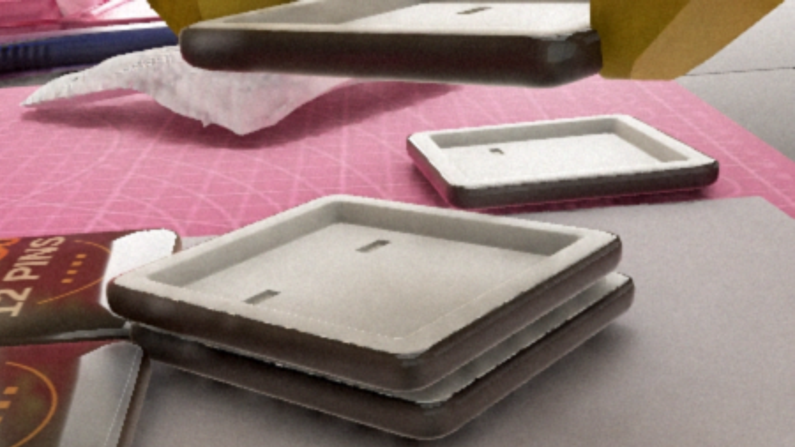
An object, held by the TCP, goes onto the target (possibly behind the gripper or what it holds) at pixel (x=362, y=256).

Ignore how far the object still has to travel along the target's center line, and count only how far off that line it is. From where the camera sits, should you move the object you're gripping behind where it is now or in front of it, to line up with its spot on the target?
Behind
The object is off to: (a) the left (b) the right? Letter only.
b
